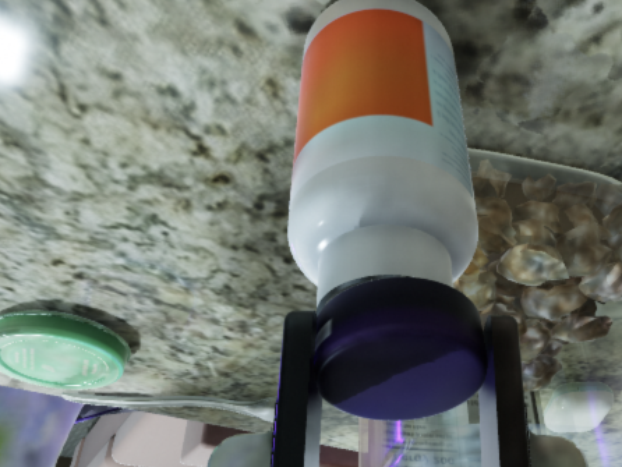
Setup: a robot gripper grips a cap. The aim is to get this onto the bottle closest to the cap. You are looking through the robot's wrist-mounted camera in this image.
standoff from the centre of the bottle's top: 4.2 mm
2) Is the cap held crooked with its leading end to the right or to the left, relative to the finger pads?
left
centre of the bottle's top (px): (386, 315)
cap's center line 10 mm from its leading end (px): (400, 364)
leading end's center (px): (398, 329)
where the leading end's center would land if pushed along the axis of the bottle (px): (398, 315)
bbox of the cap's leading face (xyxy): [315, 275, 480, 373]
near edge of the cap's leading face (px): (397, 275)
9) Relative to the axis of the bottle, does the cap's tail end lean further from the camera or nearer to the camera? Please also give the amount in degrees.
nearer, 5°
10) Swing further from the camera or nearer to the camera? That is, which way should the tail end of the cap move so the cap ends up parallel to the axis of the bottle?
further
